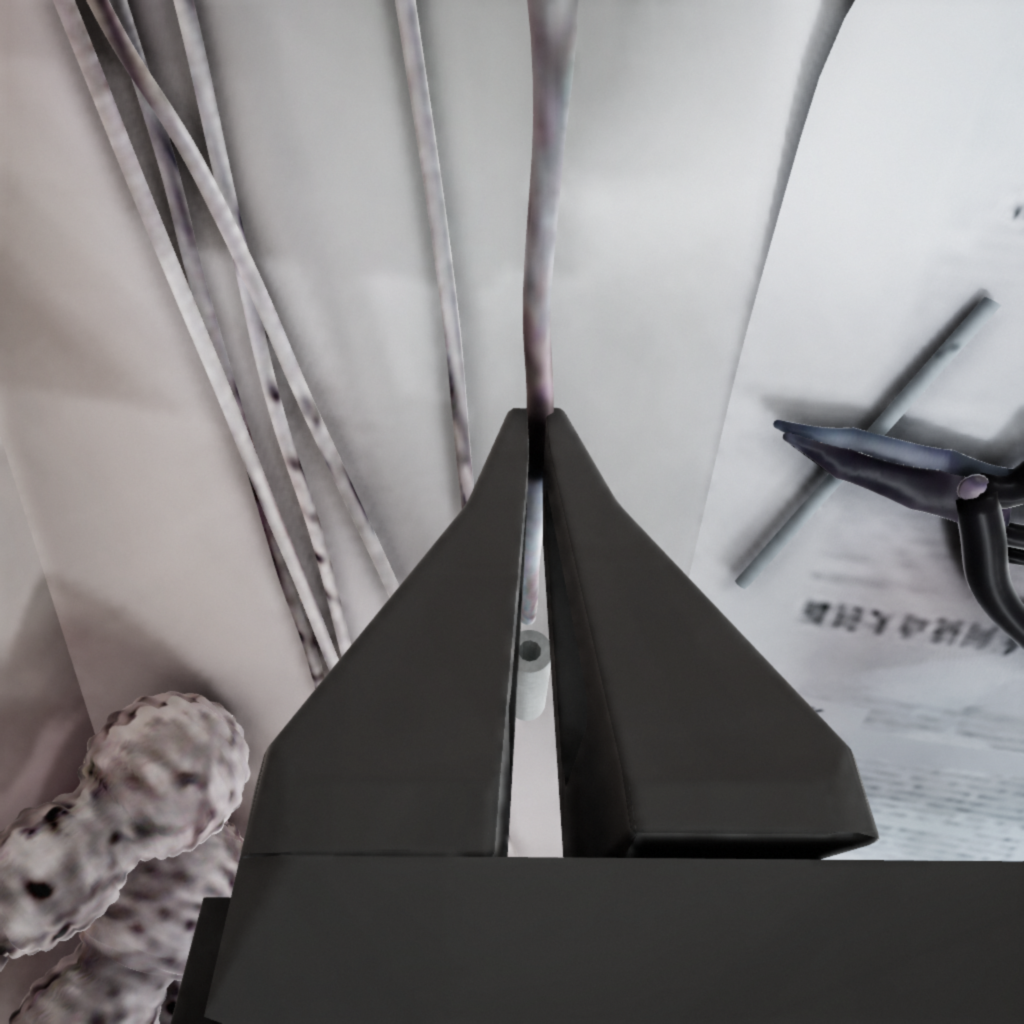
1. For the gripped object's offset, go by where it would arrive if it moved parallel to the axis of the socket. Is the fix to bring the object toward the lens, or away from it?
Toward the lens, 9.1 mm.
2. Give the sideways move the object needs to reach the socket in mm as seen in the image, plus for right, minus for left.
+1.2 mm
